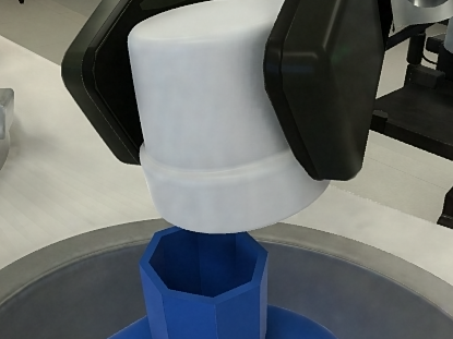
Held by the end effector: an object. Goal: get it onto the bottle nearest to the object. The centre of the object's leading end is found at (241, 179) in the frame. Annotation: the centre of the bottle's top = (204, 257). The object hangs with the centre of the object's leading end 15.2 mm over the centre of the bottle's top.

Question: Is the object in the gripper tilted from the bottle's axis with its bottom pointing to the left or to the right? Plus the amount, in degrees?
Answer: 13° right

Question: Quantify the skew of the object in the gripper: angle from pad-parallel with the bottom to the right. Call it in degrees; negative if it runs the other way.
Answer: 1

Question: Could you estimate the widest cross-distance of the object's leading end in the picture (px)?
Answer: 184

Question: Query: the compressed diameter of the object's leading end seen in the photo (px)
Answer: 92

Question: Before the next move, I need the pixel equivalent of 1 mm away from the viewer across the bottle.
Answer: 4.2

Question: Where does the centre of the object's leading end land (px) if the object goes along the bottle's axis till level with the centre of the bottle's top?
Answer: (240, 263)

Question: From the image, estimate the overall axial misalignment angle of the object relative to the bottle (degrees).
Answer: 13
